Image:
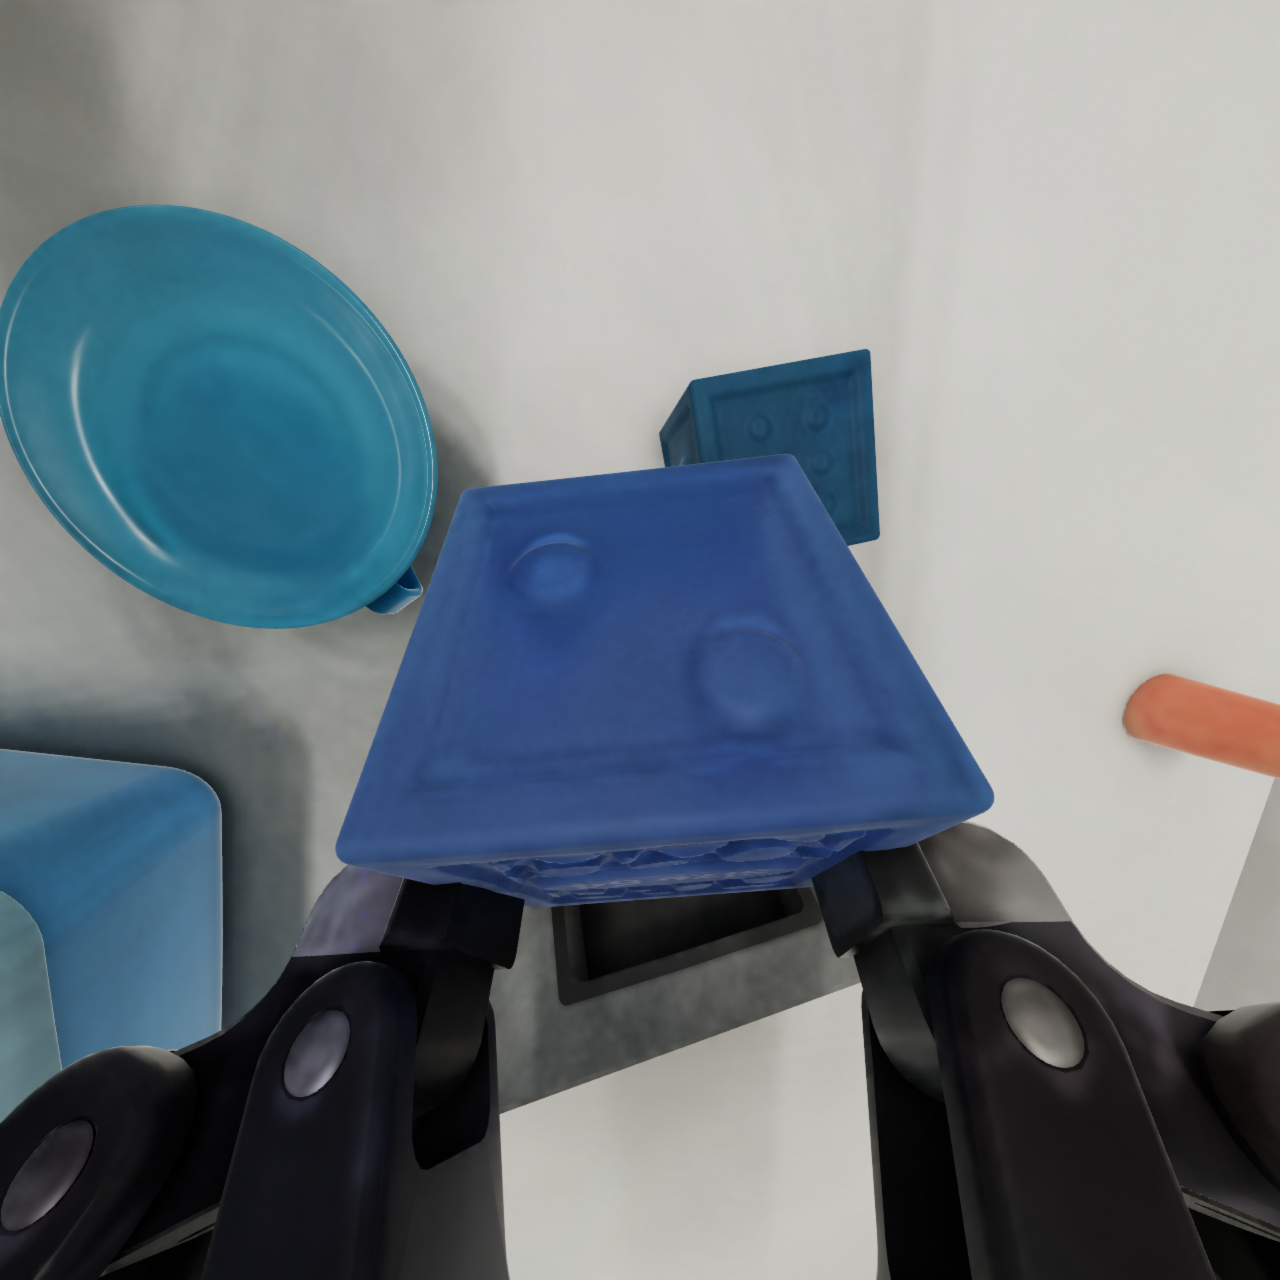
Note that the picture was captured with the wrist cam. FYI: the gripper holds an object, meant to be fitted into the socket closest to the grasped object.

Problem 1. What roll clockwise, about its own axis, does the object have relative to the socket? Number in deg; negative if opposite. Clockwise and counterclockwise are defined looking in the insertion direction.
10.9
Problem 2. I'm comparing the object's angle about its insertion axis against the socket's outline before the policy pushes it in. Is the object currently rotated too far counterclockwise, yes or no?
No.
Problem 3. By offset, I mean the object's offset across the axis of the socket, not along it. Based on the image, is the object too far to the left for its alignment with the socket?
No
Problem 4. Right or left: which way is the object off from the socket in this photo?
It's off to the right.
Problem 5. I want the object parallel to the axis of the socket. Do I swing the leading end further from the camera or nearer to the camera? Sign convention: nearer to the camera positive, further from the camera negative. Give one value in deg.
6.0
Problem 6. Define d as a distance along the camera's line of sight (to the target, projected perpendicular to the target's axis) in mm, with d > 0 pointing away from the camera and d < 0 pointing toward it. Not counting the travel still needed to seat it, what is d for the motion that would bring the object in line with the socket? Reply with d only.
-4.1
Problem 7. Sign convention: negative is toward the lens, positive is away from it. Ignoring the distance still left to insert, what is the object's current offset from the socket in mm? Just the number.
4.1
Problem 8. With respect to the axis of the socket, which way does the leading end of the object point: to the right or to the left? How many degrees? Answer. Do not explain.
Left, 0.4 deg
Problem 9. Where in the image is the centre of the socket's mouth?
(658, 823)
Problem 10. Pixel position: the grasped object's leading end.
(658, 756)
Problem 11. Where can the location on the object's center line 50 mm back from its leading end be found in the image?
(640, 605)
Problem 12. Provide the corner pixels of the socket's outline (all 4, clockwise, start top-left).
(548, 760), (715, 713), (806, 909), (571, 989)
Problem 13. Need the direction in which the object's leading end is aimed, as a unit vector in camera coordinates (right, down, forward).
[0.08, 0.61, 0.79]
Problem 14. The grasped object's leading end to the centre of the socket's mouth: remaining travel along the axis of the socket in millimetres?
28.9 mm
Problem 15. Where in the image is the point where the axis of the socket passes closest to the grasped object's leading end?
(648, 776)
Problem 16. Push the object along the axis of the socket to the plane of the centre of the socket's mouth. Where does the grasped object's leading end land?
(666, 806)
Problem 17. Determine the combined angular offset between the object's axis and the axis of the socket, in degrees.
6.0 deg
